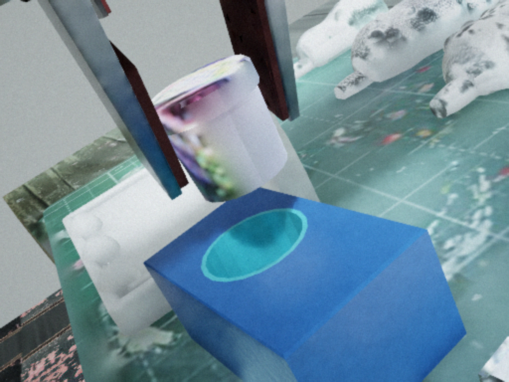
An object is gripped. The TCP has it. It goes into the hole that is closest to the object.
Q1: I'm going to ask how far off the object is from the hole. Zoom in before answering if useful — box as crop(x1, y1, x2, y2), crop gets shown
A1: crop(30, 20, 340, 330)
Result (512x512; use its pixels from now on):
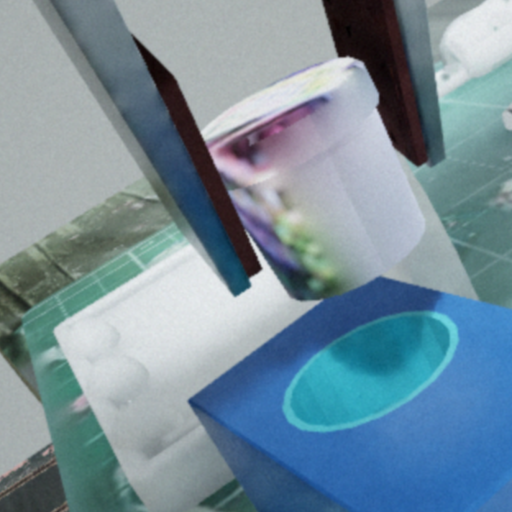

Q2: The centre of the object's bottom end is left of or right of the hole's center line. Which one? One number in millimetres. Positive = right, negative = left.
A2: 7.1

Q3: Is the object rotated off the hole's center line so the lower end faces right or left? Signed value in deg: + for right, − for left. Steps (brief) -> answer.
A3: Lower end at (354, 254)
30 mm back along its center line: (275, 107)
If it were straight, that would be at (278, 106)
The difference has a component of 3.6 px left
At about 5.97 px/mm, that's 3.6 / 5.97 = 0.6 mm
Its rear end leans asin(0.6 / 30) = 1° that way, so its lower end points right
Answer: 1

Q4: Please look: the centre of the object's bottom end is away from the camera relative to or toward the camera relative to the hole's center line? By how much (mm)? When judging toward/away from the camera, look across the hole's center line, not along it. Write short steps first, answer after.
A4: Lower end at (354, 254), hole at (369, 367)
Gap along the axis ≈ 17.9 mm
Pushed straight in, it lands at (395, 334)
Its miss has a component of 17.5 px away from the camera
Scale that way ≈ 2.48 px/mm
Offset = 17.5 / 2.48 = 7.1 mm
Answer: 7.1 mm away

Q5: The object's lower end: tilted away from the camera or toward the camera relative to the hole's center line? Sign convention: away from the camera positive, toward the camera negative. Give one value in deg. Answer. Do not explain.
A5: 0
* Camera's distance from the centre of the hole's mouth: 17.3 cm
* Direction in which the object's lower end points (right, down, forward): [0.43, 0.81, 0.40]
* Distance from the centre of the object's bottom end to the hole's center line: 10.0 mm
